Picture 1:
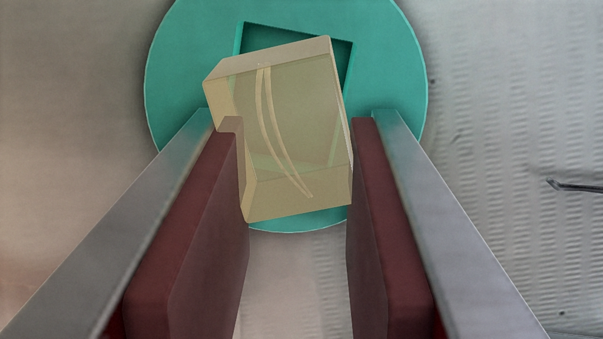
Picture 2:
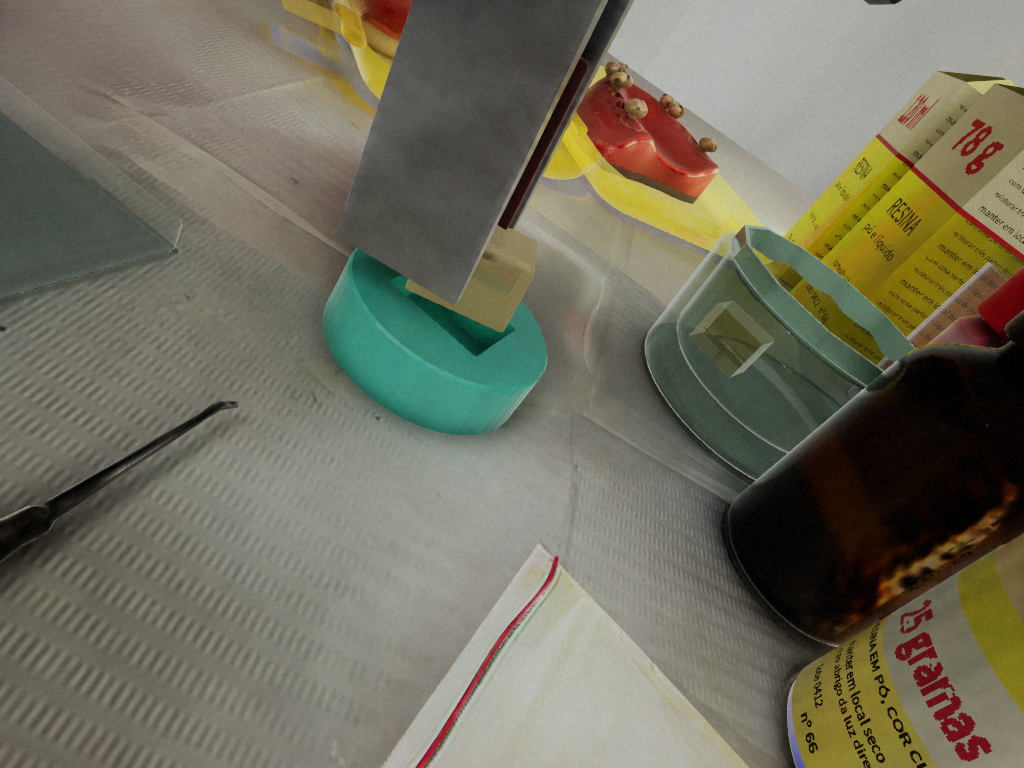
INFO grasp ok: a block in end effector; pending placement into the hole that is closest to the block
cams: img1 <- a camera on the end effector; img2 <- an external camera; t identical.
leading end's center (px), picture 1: x=290, y=112
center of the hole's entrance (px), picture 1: x=285, y=104
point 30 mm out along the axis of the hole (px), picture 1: x=270, y=159
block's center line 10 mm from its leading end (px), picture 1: x=286, y=134
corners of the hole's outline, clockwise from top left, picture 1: x=237, y=19, x=357, y=42, x=328, y=181, x=217, y=161
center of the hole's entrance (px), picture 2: x=455, y=306
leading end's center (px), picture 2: x=459, y=293
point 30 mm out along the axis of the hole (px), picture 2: x=533, y=185
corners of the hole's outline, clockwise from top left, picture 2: x=388, y=280, x=437, y=261, x=516, y=329, x=475, y=356
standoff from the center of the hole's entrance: 4 mm
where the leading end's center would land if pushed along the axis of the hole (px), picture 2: x=451, y=306
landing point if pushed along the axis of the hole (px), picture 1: x=291, y=107
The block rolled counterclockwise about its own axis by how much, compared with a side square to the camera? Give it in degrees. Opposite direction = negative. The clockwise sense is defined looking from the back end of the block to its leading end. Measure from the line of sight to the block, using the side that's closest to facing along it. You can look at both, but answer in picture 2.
+4
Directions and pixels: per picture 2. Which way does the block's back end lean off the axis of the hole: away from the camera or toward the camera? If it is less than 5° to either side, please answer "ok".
ok
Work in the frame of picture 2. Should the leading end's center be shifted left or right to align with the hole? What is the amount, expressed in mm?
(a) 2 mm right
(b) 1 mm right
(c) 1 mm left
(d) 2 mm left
b
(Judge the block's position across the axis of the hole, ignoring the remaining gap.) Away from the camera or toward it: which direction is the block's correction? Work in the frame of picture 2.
Away from the camera.
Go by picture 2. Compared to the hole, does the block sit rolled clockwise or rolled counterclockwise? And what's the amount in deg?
counterclockwise, 23°
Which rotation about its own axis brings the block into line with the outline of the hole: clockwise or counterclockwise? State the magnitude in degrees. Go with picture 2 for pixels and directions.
clockwise, 23°
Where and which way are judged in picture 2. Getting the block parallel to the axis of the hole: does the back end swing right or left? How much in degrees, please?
right, 6°
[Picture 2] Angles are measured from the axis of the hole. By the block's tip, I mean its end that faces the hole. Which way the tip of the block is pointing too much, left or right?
It points too much to the right.
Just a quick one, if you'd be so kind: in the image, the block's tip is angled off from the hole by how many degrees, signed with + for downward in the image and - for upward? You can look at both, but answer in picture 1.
-6°
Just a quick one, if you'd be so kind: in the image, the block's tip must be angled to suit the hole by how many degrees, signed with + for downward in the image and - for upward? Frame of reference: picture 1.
+6°
